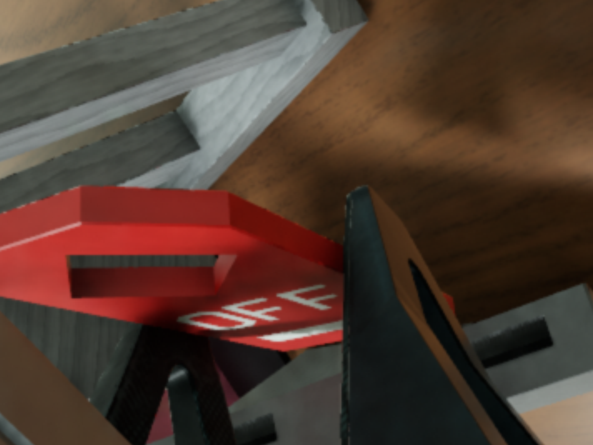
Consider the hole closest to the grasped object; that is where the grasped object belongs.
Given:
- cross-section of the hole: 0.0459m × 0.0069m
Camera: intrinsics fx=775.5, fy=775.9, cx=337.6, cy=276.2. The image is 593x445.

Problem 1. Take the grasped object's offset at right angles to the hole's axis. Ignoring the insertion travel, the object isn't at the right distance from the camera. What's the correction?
Bring it closer to the camera.

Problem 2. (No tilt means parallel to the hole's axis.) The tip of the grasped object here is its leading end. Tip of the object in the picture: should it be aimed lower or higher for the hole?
lower

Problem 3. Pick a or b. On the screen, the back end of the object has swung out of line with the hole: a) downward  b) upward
a

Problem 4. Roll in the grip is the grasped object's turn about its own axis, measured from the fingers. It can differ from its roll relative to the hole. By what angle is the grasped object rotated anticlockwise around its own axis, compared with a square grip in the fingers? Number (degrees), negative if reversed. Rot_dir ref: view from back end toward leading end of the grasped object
-12

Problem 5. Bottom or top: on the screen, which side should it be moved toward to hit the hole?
bottom

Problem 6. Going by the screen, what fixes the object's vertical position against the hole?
Bring it lower

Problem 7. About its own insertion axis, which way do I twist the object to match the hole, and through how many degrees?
Counterclockwise, through 10 degrees.
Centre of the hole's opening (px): x=447, y=365
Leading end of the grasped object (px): x=364, y=325
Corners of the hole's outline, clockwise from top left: x=352, y=383, x=543, y=314, x=554, y=345, x=359, y=412
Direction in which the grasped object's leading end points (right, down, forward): [0.47, 0.19, 0.86]
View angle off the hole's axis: 21 degrees
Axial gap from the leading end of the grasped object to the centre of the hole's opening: 0.003 m
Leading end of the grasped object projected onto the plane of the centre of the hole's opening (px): x=369, y=327
